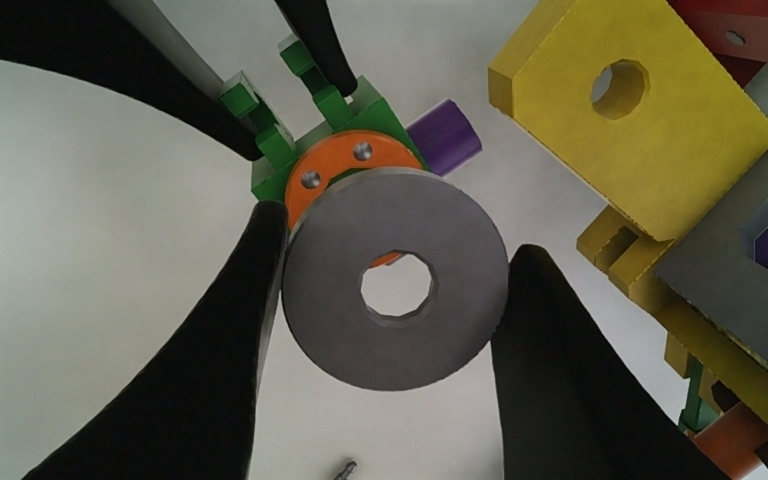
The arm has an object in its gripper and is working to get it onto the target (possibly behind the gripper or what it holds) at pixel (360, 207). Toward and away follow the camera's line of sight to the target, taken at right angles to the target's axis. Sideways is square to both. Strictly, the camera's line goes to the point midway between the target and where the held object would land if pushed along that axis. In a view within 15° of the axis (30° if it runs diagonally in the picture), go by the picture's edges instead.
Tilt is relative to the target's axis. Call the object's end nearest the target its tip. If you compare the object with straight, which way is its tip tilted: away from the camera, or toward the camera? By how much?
Away from the camera, 10 degrees

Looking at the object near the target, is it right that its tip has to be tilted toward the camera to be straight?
Yes

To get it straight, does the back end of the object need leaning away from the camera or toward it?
Away from the camera

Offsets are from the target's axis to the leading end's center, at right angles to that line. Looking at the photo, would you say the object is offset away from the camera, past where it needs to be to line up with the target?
Yes

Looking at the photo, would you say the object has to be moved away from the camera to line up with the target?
No

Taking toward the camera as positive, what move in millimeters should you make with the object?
2.1 mm
